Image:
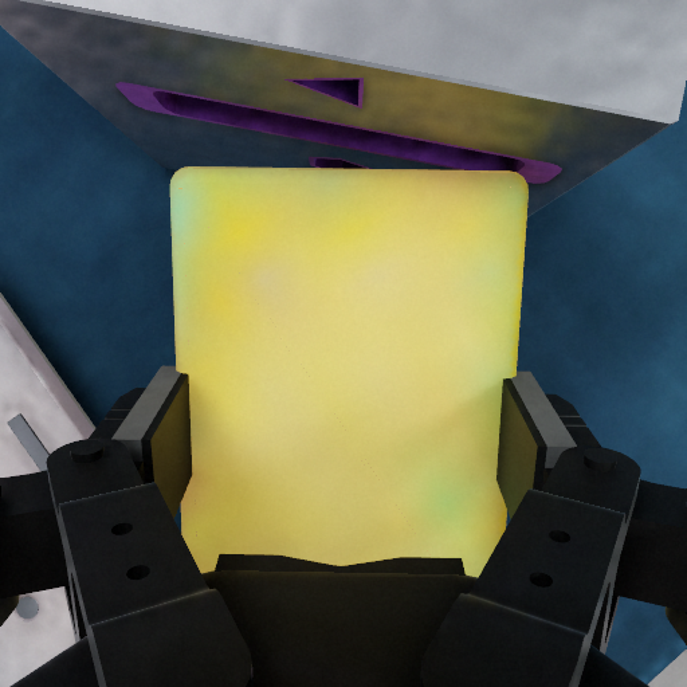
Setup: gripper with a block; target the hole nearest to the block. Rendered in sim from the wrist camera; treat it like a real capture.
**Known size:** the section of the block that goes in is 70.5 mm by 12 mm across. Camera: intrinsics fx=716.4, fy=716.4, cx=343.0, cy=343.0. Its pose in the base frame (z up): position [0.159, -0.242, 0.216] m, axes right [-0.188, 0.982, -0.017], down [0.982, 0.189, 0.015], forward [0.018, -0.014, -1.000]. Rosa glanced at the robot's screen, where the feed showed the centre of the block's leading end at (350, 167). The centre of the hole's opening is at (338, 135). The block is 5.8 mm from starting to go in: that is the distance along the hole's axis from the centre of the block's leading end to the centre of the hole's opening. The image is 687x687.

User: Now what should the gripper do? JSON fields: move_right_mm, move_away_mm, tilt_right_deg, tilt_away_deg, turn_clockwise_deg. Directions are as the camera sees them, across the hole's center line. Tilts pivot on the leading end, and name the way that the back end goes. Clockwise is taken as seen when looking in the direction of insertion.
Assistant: {"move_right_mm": -3.4, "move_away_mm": 0.0, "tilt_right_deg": -10, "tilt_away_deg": -12, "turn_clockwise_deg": -1}
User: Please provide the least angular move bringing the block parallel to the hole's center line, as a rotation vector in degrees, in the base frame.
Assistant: [0, -12, -9]
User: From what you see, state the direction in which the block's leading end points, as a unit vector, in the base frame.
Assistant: [-0.96, -0.16, 0.21]
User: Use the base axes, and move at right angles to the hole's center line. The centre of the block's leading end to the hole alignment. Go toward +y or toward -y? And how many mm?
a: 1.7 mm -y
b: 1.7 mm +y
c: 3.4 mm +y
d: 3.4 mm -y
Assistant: d
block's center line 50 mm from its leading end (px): (344, 407)
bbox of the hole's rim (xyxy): [147, 88, 529, 177]
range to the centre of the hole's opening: 14.8 cm
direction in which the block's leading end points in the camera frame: [0.02, -0.97, -0.23]
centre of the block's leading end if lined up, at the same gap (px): (333, 164)
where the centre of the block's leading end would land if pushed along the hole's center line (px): (355, 139)
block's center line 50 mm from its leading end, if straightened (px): (303, 413)
